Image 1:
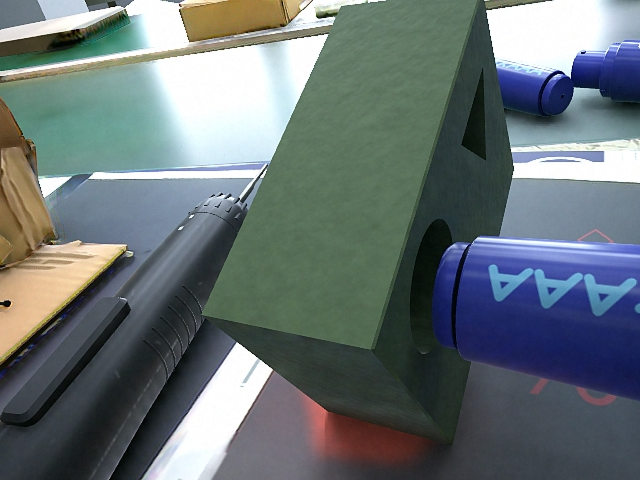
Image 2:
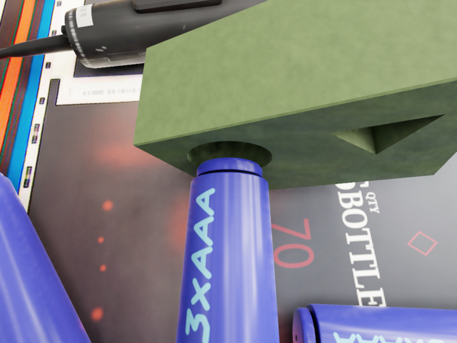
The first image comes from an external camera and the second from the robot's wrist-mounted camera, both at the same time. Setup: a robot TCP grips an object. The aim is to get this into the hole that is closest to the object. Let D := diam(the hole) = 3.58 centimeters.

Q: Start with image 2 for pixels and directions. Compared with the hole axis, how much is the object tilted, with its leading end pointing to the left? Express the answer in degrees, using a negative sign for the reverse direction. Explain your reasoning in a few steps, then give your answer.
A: Leading end at (229, 166)
50 mm back along its center line: (228, 293)
If it were straight, that would be at (228, 294)
The difference has a component of 0.1 px to the right
At about 2.71 px/mm, that's 0.1 / 2.71 = 0.0 mm
Its rear end leans asin(0.0 / 50) = 0° that way
Final answer: 0
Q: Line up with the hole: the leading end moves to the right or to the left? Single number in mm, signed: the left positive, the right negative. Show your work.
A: Leading end at (229, 166), hole at (229, 159)
Gap along the axis ≈ 2.5 mm
Pushed straight in, it lands at (229, 160)
Its miss has a component of 0.1 px to the right
Scale that way ≈ 2.33 px/mm
Offset = 0.1 / 2.33 = 0.0 mm
Final answer: 0.0
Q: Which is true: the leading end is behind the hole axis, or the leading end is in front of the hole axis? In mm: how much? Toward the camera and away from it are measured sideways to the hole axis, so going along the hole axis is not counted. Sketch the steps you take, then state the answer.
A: Image 2: leading end at (229, 166), hole at (229, 159)
Image 1: leading end at (443, 293), hole at (434, 286)
Let g be the gap along the axis, d the offset away from image 2's camera, and s the offset to the right in image 2
s ≈ 0.0 mm
In image 2 it looks 3.0 mm out along the axis: 0.93 g + 0.36 d = 3.0
In image 1 it looks 1.5 mm across the axis (down is positive): 0.76 d - 0.65 s = 1.5
Solving: g = 2.5 mm, d = 2.0 mm
Final answer: behind, 2.0 mm
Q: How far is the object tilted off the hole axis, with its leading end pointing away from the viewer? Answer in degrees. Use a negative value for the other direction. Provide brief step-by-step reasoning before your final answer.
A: If it were straight, the object would be seen about 70° from end-on
It's seen about 71° from end-on
Its rear end leans 71 - 70 = 1° away from the viewer, so its leading end points toward the viewer
Final answer: -1
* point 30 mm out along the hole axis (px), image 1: (555, 302)
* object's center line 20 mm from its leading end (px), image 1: (522, 304)
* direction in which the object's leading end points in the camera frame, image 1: [-0.87, -0.10, 0.48]
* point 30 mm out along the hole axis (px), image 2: (228, 231)
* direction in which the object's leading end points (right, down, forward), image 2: [0.01, -0.95, 0.31]
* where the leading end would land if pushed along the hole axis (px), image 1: (434, 291)
